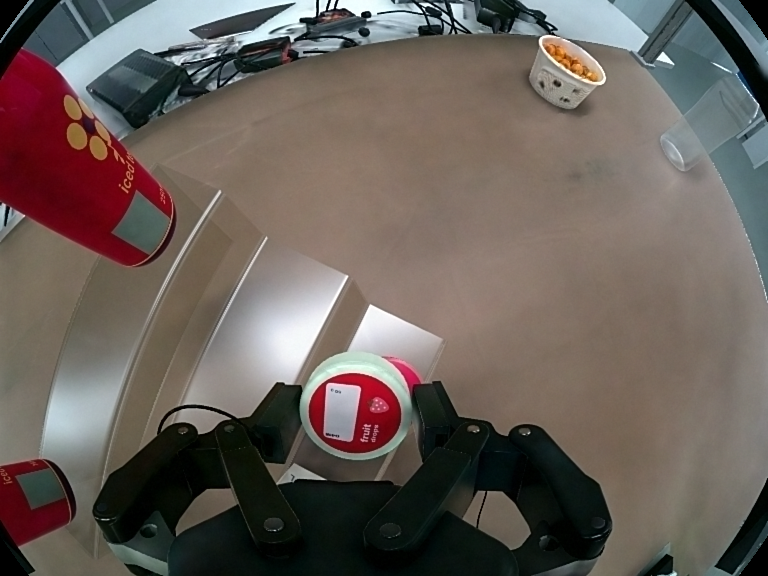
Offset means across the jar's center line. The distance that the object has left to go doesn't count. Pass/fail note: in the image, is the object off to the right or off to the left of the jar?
Off to the left

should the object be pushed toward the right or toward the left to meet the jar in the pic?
toward the right

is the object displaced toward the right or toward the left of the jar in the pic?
toward the left

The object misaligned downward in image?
No

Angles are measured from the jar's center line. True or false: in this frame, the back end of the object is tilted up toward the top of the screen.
False

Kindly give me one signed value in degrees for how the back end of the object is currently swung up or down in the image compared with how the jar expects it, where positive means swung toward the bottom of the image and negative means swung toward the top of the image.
+18°
